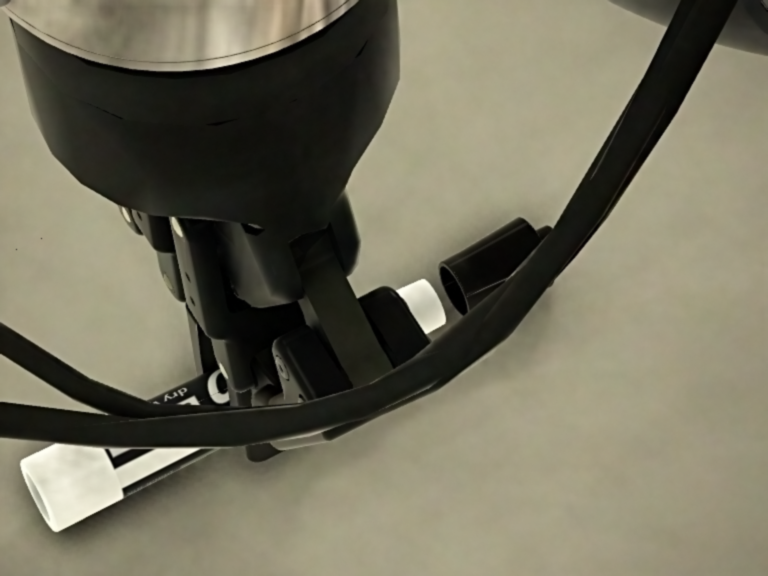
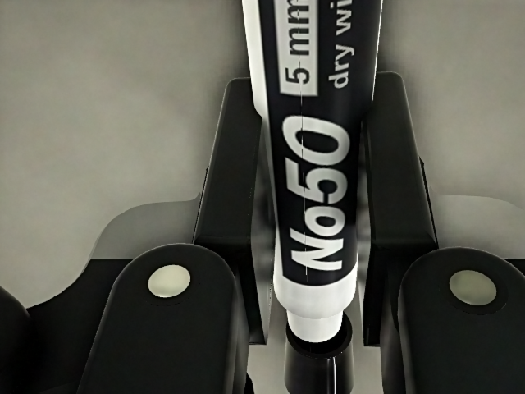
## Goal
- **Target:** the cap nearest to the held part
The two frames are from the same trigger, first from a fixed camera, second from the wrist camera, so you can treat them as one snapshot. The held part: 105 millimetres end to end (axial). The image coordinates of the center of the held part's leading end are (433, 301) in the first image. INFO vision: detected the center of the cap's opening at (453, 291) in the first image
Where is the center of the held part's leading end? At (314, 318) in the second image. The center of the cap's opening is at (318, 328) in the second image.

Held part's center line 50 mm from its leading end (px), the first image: (249, 392)
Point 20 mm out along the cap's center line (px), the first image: (381, 326)
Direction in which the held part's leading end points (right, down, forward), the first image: [0.87, -0.43, 0.25]
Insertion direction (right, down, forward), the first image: [0.87, -0.42, 0.25]
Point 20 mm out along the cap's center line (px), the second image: (319, 275)
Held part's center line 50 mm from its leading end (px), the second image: (312, 139)
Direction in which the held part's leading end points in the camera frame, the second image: [0.08, 0.73, 0.68]
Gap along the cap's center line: 6.3 mm
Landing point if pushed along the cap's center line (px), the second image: (314, 333)
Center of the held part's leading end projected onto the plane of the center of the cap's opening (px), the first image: (455, 290)
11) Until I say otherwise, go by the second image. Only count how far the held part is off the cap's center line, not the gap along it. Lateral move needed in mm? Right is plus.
1.0 mm
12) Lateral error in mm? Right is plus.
-1.0 mm
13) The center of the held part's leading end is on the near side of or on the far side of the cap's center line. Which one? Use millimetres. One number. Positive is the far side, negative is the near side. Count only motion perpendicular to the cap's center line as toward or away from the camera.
-1.5
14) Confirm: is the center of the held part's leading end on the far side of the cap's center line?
No
